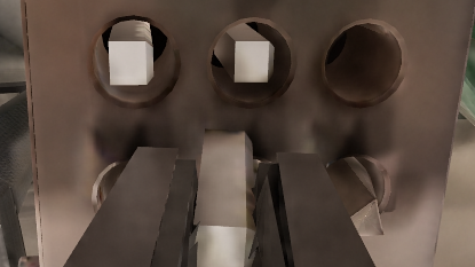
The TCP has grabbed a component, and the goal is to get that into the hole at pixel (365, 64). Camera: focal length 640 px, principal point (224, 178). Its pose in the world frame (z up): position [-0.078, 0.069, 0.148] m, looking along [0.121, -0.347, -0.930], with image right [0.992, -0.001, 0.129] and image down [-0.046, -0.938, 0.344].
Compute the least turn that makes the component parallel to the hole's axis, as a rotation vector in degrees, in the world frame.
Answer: [-6, 9, 0]

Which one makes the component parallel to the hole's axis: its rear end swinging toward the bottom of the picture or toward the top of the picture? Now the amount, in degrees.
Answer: 6 deg up

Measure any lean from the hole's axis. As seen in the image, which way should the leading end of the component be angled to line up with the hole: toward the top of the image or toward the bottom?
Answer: bottom

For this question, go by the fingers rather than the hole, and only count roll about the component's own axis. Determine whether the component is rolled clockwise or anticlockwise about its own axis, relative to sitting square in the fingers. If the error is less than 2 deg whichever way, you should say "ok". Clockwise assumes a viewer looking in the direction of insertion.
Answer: ok

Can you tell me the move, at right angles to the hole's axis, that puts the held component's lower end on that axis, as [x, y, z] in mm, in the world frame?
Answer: [22.3, 8.3, 0.0]

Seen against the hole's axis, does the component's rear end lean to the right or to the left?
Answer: left

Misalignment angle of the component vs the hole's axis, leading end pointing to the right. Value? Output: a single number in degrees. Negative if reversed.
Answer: 9

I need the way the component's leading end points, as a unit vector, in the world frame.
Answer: [0.15, 0.11, -0.98]

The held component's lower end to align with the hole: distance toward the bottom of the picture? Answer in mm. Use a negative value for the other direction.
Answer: -8

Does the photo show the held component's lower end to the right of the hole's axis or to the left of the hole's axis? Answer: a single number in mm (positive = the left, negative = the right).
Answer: 22

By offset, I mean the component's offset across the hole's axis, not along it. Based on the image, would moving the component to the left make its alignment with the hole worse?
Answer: Yes

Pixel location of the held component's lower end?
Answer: (227, 151)

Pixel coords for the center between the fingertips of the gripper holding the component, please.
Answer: (224, 219)

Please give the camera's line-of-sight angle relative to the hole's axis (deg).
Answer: 22

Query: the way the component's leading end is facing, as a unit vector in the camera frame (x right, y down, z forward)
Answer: [0.02, -0.45, 0.89]

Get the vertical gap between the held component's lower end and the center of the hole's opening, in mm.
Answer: 13

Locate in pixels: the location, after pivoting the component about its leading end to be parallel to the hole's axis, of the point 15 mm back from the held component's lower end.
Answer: (246, 194)

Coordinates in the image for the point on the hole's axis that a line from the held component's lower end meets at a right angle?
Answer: (400, 83)

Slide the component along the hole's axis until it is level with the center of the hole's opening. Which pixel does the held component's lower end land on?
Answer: (215, 123)

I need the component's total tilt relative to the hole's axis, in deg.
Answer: 11
